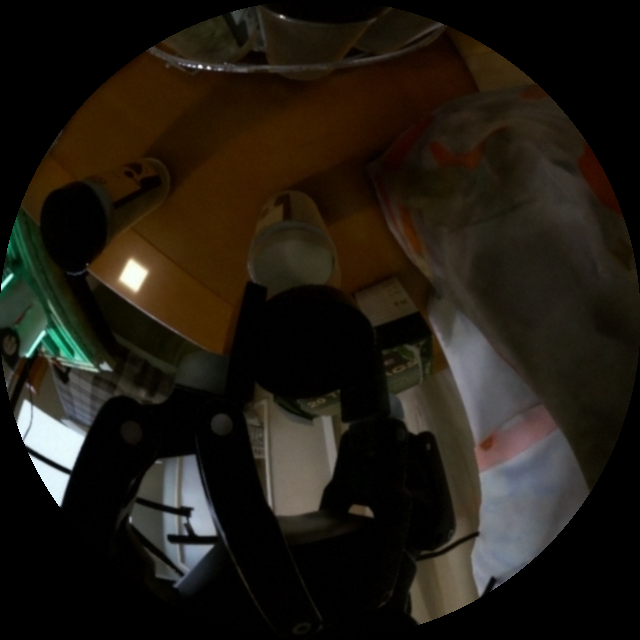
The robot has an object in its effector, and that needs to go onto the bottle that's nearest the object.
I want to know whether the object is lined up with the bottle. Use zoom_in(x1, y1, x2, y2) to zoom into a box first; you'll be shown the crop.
zoom_in(150, 140, 440, 430)
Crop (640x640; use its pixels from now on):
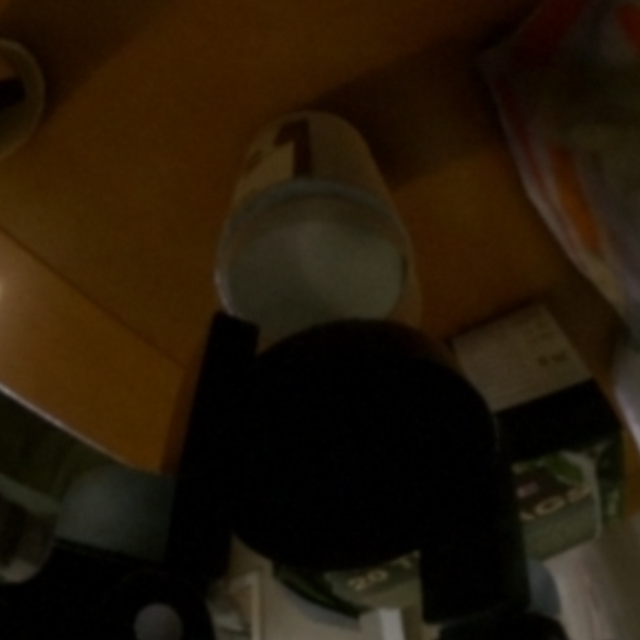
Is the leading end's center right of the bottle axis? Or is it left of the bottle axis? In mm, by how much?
right, 2.9 mm
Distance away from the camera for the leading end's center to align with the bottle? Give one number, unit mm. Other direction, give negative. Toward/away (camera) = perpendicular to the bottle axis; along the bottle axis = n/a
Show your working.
Leading end at (348, 437), bottle at (315, 279)
Gap along the axis ≈ 35.0 mm
Pushed straight on, it lands at (332, 318)
Its miss has a component of 39.8 px farther from the camera
Scale that way ≈ 3.83 px/mm
Offset = 39.8 / 3.83 = 10.4 mm
Final answer: -10.4
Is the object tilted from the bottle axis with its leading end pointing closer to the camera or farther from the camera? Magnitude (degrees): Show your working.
If it were straight, the object would be seen about 50° from end-on
It's seen about 41° from end-on
Its tail end leans 50 - 41 = 9° closer to the camera, so its leading end points farther from the camera
Final answer: farther, 9°
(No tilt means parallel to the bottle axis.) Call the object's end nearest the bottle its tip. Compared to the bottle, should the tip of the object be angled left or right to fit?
Right.
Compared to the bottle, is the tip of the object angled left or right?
Left.
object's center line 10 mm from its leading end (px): (361, 477)
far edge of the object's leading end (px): (359, 521)
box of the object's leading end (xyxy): [214, 317, 469, 525]
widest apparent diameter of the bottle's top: 202 px
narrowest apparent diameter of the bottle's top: 171 px
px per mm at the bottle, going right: 4.8
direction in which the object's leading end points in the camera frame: [-0.25, -0.56, 0.79]
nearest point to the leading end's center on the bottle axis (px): (325, 396)
